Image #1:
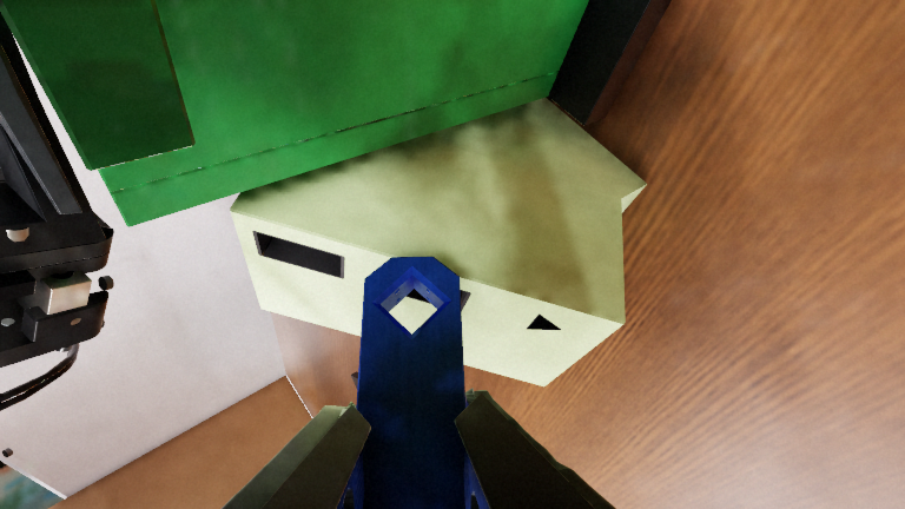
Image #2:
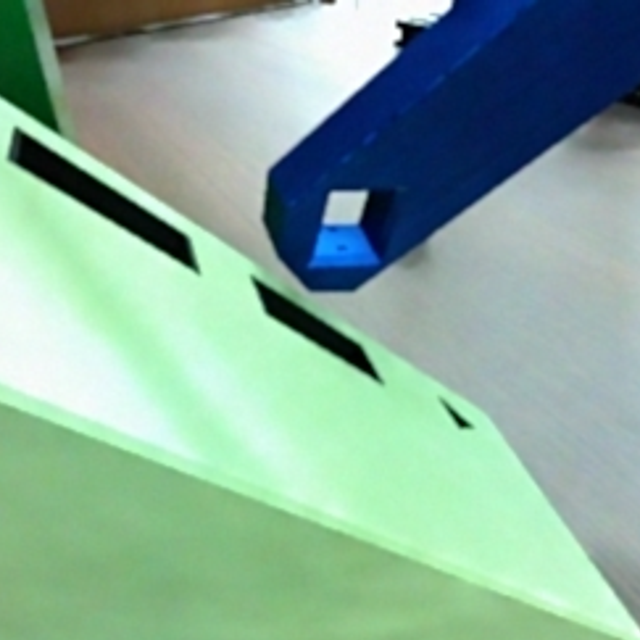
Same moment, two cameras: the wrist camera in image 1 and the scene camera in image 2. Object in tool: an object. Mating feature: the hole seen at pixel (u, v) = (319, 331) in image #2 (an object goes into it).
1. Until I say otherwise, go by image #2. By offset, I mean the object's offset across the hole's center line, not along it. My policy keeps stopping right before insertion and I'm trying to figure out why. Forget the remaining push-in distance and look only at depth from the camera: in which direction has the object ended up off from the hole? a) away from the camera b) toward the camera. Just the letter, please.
a
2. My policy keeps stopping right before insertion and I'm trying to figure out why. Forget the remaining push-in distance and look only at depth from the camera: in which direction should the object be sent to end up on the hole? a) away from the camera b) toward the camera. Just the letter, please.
b
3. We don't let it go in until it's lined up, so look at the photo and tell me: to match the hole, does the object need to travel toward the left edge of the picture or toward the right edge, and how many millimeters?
Toward the right edge, 9 mm
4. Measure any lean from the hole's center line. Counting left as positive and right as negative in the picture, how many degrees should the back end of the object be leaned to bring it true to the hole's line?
15°
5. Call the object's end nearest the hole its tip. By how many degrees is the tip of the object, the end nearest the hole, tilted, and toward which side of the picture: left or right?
15° to the left
